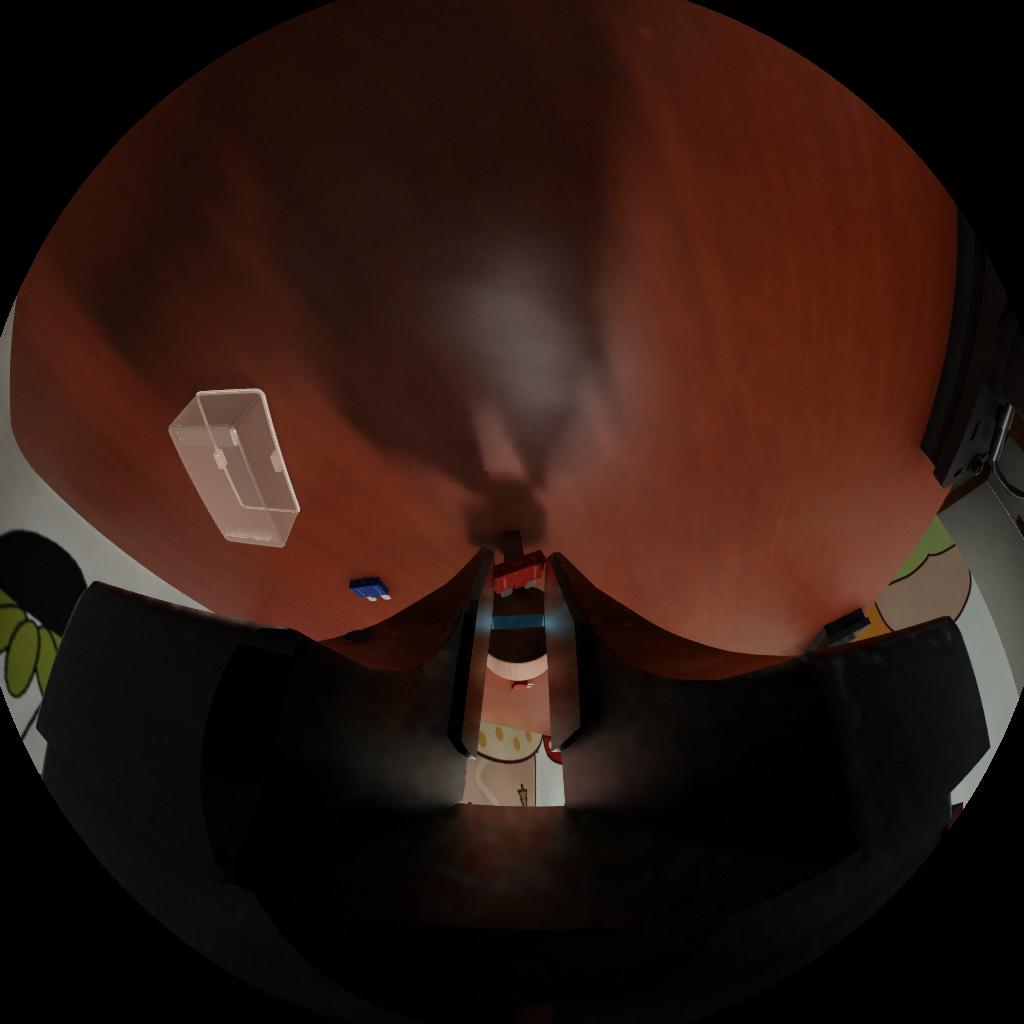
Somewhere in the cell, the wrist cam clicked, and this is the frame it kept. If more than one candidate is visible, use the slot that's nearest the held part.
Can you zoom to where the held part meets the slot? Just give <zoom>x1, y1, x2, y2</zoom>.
<zoom>470, 540, 580, 650</zoom>
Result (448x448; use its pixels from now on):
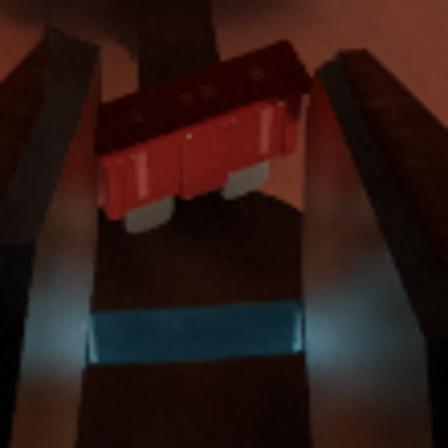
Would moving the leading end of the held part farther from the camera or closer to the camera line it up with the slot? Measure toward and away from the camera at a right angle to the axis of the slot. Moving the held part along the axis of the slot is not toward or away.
Closer
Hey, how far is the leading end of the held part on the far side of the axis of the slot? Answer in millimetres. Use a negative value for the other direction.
12.8
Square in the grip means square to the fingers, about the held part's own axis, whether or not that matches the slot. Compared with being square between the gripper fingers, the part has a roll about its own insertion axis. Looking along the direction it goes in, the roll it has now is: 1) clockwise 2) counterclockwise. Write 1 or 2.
2
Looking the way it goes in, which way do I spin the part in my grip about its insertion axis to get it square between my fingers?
Clockwise
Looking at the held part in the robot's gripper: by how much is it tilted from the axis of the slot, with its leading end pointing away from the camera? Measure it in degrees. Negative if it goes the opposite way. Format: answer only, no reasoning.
1
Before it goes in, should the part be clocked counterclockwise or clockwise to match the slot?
clockwise
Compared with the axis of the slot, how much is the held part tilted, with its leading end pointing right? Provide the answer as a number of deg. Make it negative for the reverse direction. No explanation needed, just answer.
-1
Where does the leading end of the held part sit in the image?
(196, 208)
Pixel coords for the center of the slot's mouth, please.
(194, 333)
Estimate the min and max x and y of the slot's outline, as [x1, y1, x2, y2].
[88, 302, 303, 362]
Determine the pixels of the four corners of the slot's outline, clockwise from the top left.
(88, 314), (298, 302), (303, 351), (89, 362)
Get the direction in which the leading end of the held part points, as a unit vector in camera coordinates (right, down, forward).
[0.01, 0.66, 0.75]
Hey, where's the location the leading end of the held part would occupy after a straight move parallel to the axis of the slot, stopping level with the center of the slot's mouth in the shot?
(196, 210)
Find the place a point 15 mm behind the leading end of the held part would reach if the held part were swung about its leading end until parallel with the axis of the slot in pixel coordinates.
(193, 123)
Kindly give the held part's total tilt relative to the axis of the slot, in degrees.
1°
